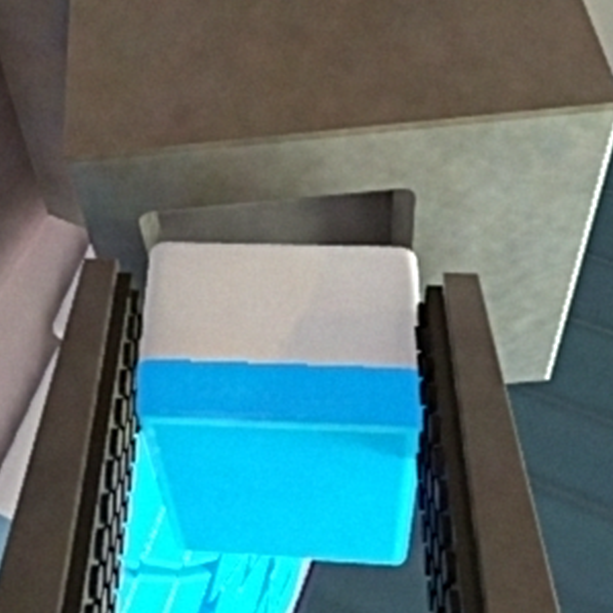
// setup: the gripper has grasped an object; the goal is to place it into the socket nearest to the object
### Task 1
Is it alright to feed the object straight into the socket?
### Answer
No. Swing the object's back end 7 degrees to the right, pivoting on its leading end. Shift the object 5.7 mm nearer to the camera. Then push it straight in.

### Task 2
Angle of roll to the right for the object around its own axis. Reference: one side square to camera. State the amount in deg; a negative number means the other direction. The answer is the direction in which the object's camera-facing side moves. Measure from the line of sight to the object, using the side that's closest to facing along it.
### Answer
-2
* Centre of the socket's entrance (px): [284, 297]
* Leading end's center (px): [286, 332]
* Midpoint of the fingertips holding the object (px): [277, 329]
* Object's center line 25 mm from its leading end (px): [283, 499]
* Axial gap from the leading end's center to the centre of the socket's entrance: 2.8 mm
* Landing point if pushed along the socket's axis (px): [284, 315]
